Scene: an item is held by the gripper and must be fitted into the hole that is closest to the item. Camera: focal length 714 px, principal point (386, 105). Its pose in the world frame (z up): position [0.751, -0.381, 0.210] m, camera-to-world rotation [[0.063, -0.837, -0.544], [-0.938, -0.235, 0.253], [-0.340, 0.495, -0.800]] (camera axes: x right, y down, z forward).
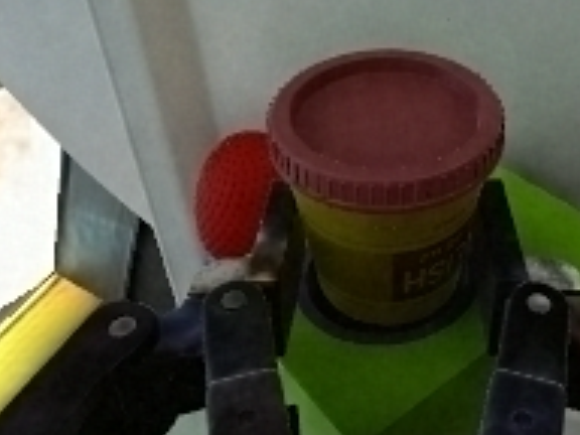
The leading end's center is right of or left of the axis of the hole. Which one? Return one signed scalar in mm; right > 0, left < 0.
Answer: 0.5

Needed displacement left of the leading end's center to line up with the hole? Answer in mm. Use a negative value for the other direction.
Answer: 0.5

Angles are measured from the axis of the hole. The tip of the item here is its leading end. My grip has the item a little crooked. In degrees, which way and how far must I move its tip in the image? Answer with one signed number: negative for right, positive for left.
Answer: -3°

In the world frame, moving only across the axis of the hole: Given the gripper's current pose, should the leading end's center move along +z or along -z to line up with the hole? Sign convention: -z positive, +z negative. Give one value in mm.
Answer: 1.8

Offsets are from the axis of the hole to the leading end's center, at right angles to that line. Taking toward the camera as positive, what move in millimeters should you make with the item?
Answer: -2.3 mm

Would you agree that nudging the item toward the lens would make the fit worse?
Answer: Yes

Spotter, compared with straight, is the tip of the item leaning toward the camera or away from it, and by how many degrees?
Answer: Away from the camera, 5°

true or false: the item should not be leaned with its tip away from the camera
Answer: true

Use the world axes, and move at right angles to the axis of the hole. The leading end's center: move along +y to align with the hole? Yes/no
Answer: yes

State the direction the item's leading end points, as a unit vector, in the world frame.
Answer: [-1.00, -0.06, -0.06]

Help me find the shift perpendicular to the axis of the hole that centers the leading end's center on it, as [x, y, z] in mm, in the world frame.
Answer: [-0.2, 1.4, -1.8]

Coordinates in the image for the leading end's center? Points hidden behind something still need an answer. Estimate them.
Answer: (388, 267)

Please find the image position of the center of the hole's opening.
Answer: (386, 270)

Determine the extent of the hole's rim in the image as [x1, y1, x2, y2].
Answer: [306, 218, 468, 333]

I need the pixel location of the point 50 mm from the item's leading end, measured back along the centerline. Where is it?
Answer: (385, 109)

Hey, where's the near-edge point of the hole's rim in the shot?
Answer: (393, 333)

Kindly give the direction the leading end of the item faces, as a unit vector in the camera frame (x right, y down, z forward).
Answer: [0.01, 0.82, 0.57]

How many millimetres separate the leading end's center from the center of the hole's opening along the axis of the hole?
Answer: 2.9 mm

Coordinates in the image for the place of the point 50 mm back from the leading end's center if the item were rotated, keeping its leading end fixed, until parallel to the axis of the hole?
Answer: (371, 99)

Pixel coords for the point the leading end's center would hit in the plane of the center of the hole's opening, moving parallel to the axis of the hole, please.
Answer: (389, 276)
